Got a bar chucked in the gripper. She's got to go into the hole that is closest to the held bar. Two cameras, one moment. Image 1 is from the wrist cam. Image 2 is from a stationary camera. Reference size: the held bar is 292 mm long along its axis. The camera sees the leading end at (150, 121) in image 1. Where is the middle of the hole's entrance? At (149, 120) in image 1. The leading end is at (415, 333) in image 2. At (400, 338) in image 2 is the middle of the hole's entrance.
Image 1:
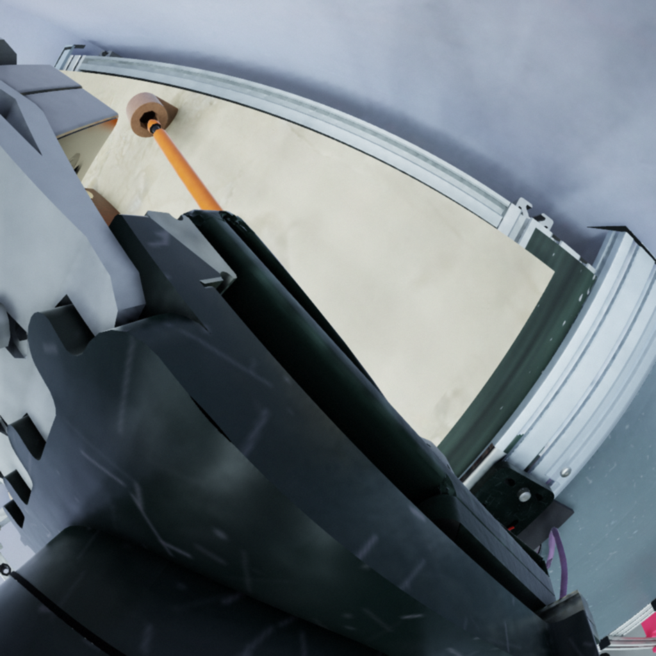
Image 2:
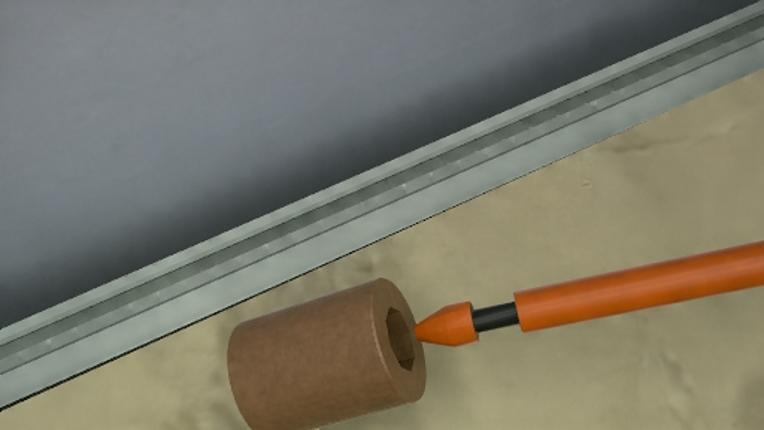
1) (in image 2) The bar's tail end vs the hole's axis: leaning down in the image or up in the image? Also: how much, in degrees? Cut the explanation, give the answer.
5° down

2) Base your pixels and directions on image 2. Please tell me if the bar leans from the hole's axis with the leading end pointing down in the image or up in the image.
Up

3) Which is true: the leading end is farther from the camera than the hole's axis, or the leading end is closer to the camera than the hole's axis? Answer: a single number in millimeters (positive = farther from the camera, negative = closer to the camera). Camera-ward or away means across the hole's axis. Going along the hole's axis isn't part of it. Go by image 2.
0.2

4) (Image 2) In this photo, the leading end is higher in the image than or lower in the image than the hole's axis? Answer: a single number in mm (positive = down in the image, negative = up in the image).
-0.2

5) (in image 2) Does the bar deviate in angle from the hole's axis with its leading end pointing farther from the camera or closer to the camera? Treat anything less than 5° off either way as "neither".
Closer

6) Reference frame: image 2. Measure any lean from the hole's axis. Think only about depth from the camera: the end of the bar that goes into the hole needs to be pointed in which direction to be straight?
Away from the camera

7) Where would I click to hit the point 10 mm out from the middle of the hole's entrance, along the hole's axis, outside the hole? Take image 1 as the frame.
(151, 123)

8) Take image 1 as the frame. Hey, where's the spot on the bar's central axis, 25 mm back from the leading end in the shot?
(159, 134)

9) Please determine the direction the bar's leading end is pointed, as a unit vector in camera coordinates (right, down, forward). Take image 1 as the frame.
[-0.60, -0.77, 0.22]

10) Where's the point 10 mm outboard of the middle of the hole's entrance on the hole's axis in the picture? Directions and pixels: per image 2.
(440, 327)

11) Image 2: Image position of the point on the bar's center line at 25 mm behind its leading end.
(522, 311)

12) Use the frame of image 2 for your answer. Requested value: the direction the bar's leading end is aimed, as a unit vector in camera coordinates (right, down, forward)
[-0.96, 0.22, 0.18]

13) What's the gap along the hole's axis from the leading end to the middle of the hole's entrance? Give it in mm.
3.9 mm

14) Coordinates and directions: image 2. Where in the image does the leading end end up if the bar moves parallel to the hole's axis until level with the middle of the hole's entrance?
(400, 338)

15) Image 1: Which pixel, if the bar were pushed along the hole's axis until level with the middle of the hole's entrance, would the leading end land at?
(149, 120)

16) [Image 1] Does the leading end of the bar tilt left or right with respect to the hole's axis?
Left

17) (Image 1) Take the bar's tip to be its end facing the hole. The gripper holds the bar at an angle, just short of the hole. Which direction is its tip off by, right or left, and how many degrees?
Left, 3 degrees

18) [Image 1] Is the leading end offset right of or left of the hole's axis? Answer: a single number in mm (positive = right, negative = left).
0.3
